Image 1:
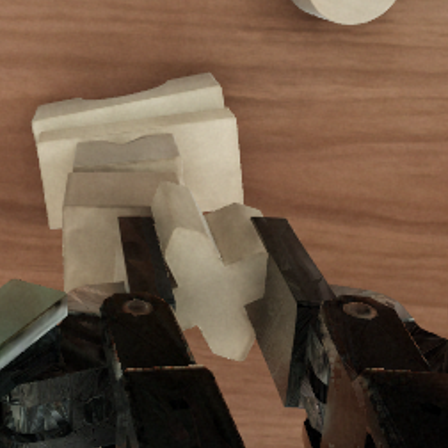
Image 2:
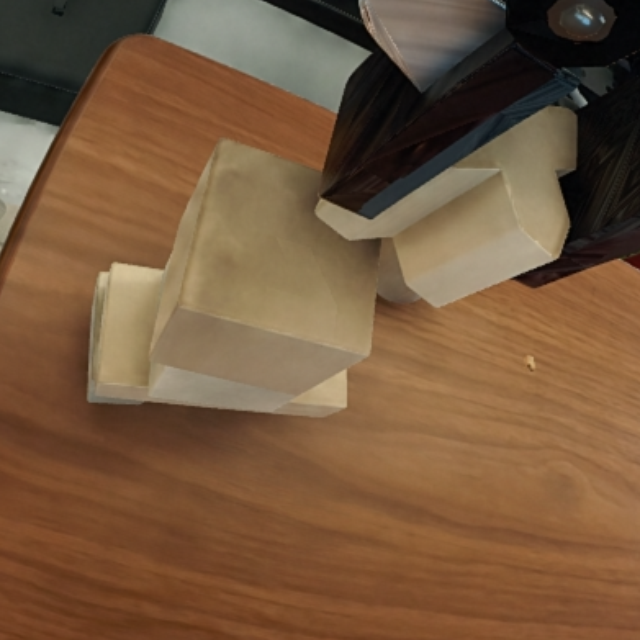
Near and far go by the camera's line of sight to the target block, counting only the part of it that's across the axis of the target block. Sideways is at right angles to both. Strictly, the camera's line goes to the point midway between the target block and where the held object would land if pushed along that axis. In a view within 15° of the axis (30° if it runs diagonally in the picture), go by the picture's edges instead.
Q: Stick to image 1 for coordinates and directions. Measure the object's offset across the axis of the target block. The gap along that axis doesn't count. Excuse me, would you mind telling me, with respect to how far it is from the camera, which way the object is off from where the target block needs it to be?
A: Too near the camera
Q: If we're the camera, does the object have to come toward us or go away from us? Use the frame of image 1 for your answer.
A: away from us
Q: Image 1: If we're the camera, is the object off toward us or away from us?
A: toward us
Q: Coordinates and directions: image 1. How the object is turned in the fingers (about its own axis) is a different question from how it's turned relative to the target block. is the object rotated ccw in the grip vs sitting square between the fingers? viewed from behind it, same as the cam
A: no
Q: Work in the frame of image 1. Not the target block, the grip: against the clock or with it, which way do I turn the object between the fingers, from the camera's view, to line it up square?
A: against
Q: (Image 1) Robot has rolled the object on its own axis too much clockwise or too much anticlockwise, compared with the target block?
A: clockwise
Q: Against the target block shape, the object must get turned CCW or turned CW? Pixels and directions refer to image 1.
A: CCW
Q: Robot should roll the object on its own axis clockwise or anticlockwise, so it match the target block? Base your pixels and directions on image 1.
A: anticlockwise
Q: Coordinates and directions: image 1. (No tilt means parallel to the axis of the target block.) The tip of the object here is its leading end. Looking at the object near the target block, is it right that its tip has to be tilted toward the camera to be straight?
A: No
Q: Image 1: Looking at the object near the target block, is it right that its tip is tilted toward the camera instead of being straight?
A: Yes
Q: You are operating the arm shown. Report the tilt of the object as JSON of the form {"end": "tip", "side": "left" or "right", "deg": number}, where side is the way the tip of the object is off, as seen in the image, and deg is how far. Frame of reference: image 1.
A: {"end": "tip", "side": "left", "deg": 2}
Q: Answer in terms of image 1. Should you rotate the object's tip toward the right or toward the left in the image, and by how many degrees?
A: Toward the right, 2°
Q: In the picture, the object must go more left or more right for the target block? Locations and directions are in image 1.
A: More left
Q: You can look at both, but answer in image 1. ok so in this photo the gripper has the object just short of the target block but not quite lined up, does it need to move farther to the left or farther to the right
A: farther to the left
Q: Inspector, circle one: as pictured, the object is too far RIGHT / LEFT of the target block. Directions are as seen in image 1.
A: Right
